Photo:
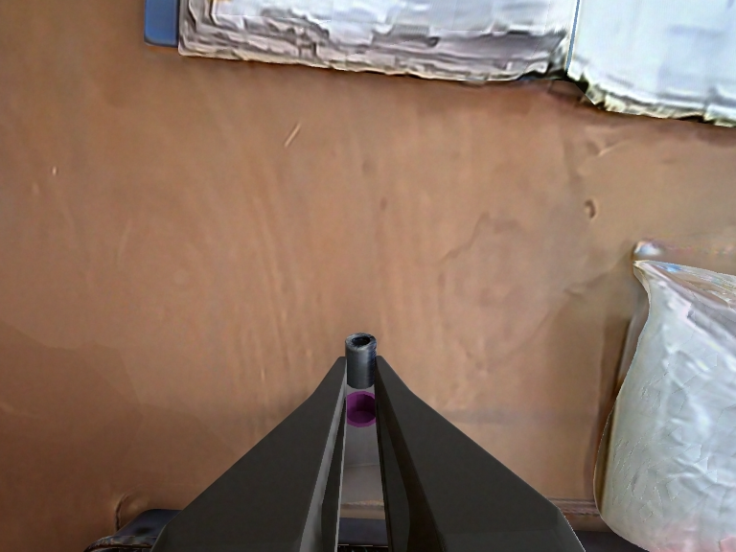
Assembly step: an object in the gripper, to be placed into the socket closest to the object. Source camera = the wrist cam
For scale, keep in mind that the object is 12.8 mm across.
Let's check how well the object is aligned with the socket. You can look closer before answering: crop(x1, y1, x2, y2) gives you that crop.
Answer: crop(270, 330, 430, 490)
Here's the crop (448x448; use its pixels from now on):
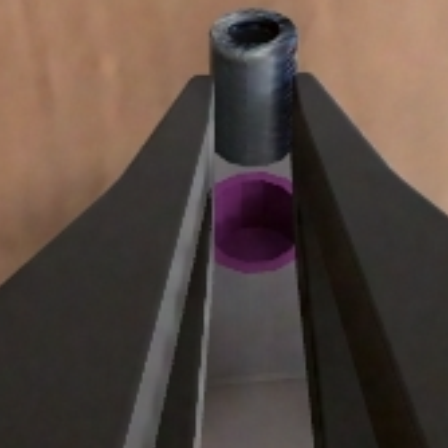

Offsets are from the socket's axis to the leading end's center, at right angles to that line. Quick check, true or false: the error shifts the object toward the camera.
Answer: True

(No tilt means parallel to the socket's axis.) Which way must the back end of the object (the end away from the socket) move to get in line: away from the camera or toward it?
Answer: Toward it

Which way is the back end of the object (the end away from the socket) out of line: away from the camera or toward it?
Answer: Away from the camera

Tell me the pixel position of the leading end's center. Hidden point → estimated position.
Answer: (253, 139)

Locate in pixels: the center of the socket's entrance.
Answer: (255, 218)

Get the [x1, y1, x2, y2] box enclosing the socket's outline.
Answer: [205, 180, 304, 262]

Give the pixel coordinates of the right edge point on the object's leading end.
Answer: (296, 139)

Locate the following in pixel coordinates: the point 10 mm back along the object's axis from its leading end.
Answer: (253, 81)

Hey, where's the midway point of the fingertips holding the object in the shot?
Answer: (253, 107)

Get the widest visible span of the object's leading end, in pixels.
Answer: 86 px

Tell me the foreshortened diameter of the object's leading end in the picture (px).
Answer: 56 px

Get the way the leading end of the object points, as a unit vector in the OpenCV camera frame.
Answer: [-0.01, 0.95, 0.30]

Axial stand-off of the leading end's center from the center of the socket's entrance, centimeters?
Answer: 2.04 cm

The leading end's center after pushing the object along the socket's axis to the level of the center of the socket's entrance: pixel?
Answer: (252, 238)

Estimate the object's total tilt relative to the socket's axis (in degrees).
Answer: 5 degrees
